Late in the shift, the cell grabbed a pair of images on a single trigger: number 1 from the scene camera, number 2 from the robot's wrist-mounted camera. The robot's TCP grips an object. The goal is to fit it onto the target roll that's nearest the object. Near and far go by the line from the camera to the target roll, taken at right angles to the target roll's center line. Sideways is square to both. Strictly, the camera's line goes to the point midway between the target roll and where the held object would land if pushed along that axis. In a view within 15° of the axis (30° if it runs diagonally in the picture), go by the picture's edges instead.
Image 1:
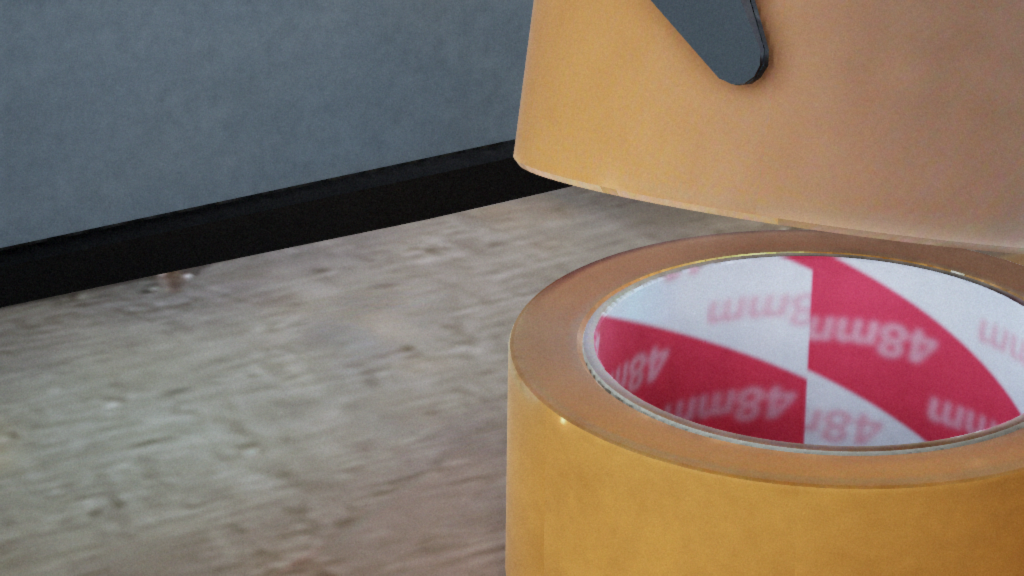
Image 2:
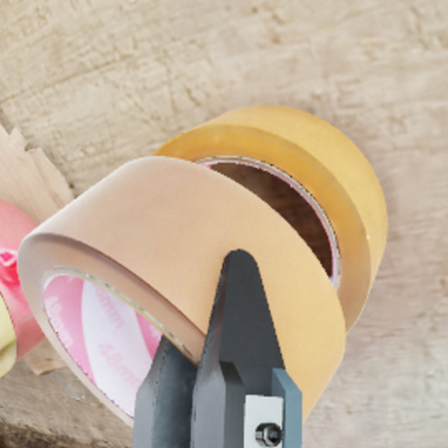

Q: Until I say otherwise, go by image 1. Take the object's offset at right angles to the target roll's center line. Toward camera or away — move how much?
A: 0.7 mm toward the camera.
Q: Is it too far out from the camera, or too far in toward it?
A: Too far out from the camera, 0.7 mm.
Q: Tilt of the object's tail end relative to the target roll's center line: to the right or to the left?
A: right
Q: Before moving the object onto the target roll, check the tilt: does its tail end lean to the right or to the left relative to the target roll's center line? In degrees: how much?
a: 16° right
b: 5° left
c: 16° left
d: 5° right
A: d
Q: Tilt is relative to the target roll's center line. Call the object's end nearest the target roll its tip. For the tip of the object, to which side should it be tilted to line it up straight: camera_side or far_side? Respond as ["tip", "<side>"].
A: ["tip", "far_side"]
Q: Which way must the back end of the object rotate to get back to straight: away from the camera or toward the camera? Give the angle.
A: Toward the camera, 17°
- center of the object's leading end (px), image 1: [834, 204]
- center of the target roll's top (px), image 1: [827, 344]
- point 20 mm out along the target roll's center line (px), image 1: [834, 230]
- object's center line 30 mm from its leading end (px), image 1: [861, 18]
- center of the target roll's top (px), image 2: [237, 257]
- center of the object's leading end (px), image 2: [209, 288]
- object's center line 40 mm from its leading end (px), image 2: [136, 366]
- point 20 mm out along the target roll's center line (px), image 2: [215, 280]
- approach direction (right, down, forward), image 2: [0.39, -0.37, 0.84]
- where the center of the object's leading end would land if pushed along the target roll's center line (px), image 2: [237, 258]
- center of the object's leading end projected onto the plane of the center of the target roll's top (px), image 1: [827, 343]
